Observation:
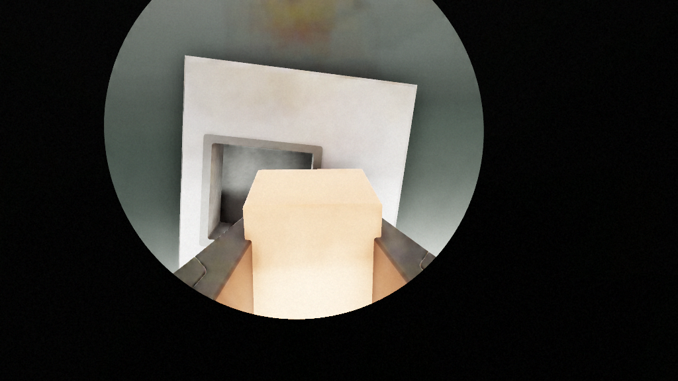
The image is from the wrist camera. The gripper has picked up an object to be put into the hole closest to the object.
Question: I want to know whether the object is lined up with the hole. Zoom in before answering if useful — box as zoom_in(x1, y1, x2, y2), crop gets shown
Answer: zoom_in(120, 0, 480, 360)
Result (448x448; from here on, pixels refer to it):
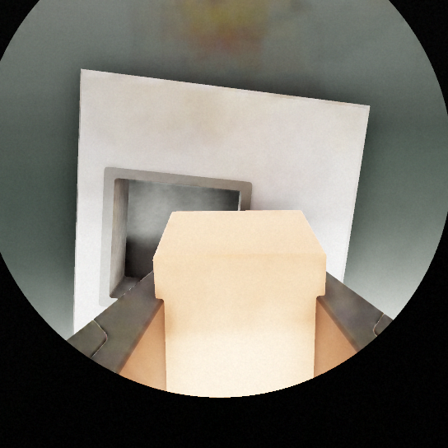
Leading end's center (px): [238, 270]
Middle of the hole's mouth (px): [174, 245]
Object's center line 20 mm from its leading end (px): [240, 301]
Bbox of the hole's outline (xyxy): [108, 177, 242, 307]
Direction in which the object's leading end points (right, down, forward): [-0.09, -0.31, 0.95]
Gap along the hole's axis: 8.4 mm
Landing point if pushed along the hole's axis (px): [237, 262]
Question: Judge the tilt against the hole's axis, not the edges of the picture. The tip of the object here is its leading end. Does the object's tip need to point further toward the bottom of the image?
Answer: Yes
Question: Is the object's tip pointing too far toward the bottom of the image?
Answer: No
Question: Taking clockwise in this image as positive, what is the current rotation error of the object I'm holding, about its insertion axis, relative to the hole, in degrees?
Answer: -6°
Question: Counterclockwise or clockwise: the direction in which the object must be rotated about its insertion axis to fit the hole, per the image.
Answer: clockwise
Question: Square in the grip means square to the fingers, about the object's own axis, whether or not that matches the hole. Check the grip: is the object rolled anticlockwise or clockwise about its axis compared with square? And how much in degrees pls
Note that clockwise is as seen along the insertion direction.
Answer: Anticlockwise, 1 deg
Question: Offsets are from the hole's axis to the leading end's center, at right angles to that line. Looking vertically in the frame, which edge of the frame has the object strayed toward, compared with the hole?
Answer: The bottom edge
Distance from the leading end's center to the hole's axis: 19.1 mm
